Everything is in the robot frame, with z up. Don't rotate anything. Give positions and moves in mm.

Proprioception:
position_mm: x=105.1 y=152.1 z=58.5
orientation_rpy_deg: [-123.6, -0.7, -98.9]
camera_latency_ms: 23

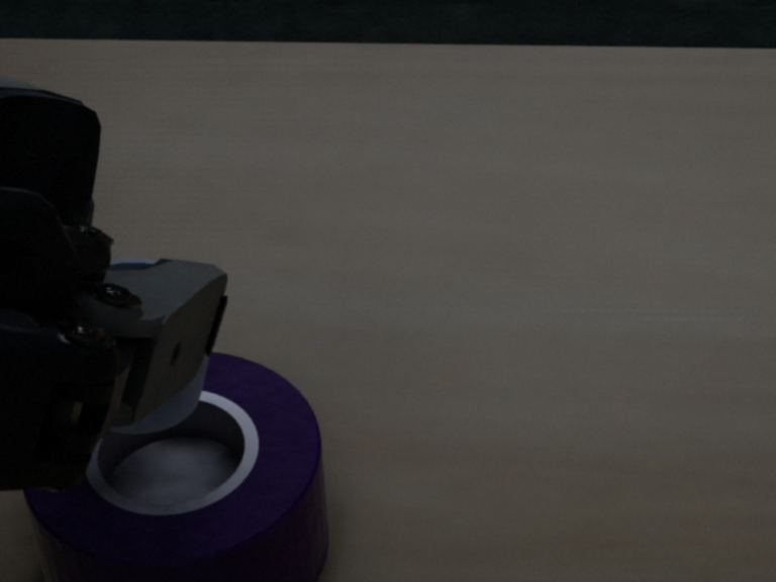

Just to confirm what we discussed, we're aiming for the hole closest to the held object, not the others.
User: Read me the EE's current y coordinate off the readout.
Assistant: 152.1

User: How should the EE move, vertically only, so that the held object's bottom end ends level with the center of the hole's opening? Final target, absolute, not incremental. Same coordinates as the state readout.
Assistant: x=105.1 y=152.1 z=47.2
